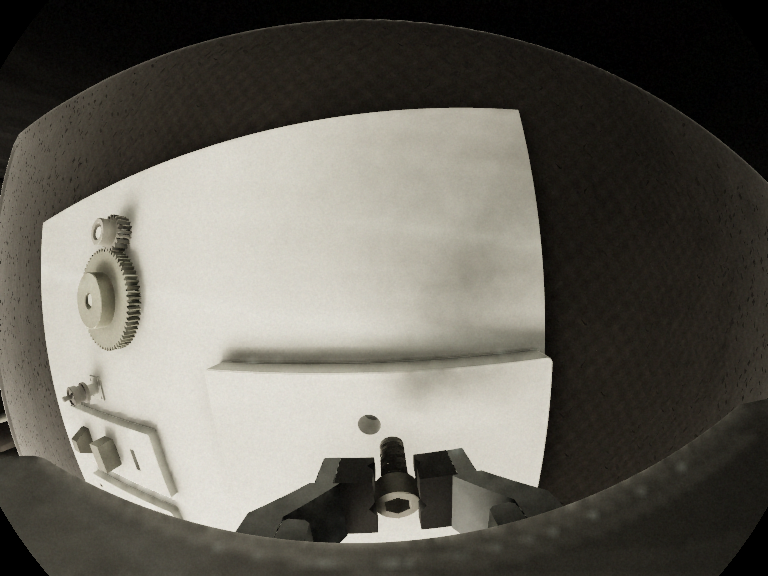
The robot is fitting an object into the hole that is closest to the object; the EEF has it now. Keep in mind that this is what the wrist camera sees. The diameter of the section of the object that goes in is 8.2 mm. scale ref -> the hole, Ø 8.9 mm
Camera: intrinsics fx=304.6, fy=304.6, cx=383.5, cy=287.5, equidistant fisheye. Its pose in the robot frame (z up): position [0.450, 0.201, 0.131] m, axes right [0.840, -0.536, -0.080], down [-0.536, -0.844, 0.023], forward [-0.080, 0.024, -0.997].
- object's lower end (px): [391, 444]
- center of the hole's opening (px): [369, 424]
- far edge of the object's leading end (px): [389, 452]
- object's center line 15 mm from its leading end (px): [394, 473]
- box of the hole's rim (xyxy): [358, 415, 380, 434]
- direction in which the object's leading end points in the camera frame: [-0.04, -0.18, 0.98]
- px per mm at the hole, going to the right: 2.5
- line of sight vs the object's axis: 40.2°
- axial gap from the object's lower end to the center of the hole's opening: 16 mm
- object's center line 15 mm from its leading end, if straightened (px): [388, 468]
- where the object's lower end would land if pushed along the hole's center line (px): [393, 424]

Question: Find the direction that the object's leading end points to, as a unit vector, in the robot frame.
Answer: [-0.01, 0.20, -0.98]

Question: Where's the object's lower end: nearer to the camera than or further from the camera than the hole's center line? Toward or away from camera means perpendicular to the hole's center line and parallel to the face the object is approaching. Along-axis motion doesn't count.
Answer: nearer

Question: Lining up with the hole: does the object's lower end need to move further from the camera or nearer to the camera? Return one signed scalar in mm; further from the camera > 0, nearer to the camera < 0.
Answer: 2

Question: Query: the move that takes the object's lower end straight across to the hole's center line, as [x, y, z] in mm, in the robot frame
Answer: [-8.6, 4.6, 0.0]

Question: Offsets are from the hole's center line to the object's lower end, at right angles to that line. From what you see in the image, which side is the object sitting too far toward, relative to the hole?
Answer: The right

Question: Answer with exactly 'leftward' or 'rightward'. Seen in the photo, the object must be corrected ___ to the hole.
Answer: leftward

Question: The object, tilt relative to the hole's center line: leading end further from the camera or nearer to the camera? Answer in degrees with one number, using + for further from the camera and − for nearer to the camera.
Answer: -8.1

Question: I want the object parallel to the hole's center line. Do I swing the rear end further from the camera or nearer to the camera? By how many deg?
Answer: 8.1° nearer

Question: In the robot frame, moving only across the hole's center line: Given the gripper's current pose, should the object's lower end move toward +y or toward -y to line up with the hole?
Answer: +y

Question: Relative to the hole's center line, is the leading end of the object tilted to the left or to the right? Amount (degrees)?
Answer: 8.5° left

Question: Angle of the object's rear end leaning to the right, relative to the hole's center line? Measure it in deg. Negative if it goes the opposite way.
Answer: 8.5
